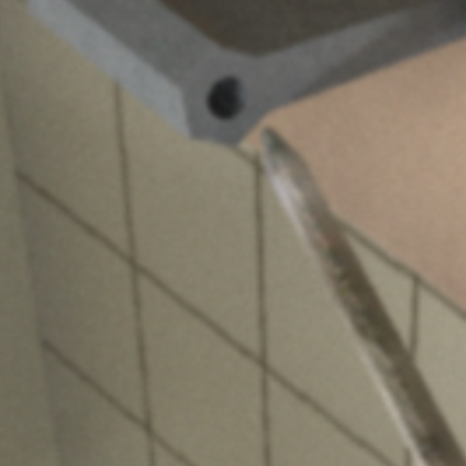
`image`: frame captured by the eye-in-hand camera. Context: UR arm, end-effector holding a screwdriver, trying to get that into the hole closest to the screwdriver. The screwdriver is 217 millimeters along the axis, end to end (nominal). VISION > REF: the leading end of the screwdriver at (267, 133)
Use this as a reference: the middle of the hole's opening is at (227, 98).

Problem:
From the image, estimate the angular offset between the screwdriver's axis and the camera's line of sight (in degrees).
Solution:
38°
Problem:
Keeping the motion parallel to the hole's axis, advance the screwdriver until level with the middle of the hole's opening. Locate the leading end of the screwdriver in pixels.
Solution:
(254, 122)
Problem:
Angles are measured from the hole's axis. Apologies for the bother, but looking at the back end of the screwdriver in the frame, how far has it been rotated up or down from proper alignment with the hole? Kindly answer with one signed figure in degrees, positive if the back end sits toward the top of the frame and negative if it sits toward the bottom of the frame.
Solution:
-16°
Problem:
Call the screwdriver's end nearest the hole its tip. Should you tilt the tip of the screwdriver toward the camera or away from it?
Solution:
toward
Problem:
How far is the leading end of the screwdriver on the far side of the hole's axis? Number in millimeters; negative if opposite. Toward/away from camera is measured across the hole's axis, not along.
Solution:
+5.9
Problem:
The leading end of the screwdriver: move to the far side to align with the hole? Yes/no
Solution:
No
